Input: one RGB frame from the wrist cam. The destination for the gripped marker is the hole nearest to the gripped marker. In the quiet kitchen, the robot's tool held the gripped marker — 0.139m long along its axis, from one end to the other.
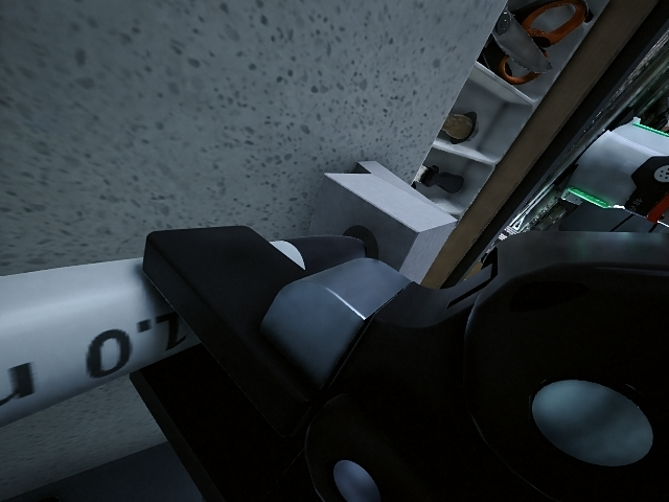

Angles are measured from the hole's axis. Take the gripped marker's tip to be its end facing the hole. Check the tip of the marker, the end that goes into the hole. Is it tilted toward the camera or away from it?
Away from it
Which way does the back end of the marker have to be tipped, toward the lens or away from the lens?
Away from the lens
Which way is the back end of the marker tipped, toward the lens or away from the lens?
Toward the lens
